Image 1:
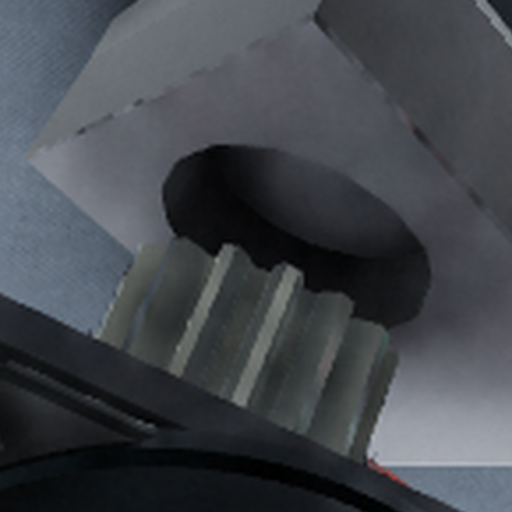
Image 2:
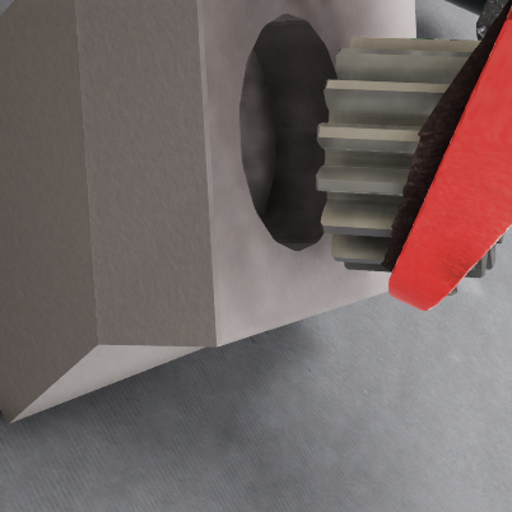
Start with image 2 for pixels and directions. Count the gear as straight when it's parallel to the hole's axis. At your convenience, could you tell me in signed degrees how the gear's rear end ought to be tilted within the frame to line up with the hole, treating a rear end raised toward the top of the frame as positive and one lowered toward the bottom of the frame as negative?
+4°
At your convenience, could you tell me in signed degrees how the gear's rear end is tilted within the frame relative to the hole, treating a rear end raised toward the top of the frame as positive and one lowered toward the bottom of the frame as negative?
-4°
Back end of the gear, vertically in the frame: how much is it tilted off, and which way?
4°, down
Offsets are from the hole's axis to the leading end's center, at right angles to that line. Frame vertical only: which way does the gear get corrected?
Toward the top
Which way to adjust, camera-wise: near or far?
Near.
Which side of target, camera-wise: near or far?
Far.
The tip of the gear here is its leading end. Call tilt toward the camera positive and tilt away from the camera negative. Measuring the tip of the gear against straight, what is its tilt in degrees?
+7°
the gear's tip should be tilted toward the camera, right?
no
